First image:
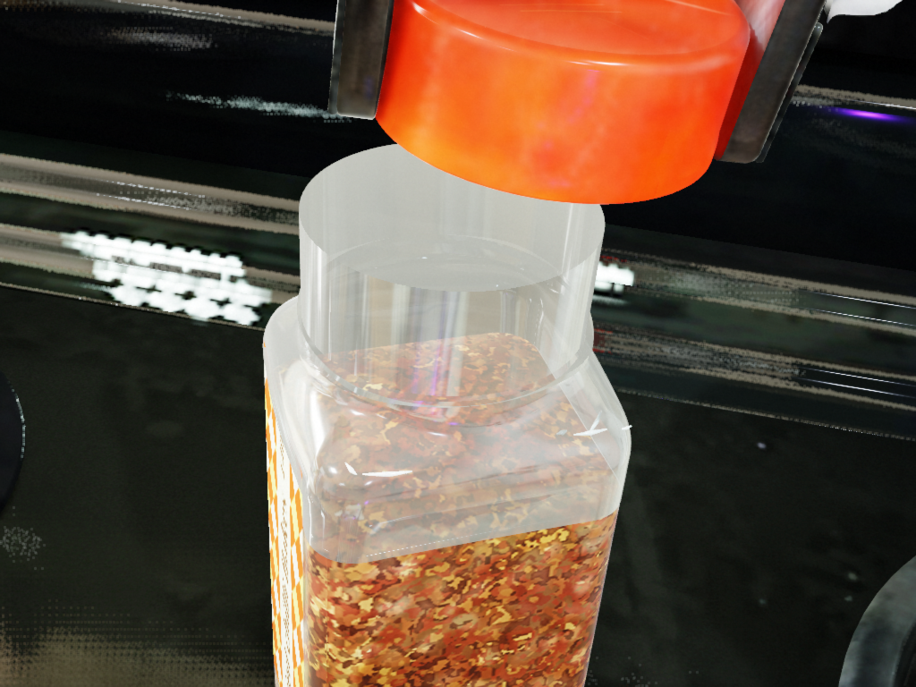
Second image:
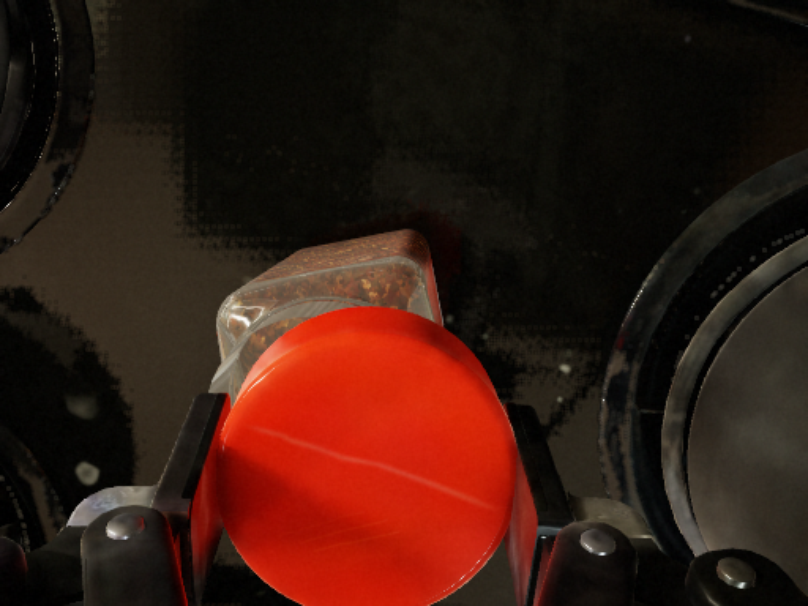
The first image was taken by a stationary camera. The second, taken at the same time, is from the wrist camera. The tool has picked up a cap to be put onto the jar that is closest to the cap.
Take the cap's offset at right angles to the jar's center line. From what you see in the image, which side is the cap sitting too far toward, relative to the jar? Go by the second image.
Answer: The right
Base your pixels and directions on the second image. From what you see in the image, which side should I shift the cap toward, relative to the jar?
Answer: The left
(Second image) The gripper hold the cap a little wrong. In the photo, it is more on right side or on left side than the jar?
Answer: Right side
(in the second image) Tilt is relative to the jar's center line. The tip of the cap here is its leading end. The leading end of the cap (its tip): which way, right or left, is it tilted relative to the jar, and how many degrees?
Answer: Left, 5°
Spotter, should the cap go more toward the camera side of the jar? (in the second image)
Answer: No
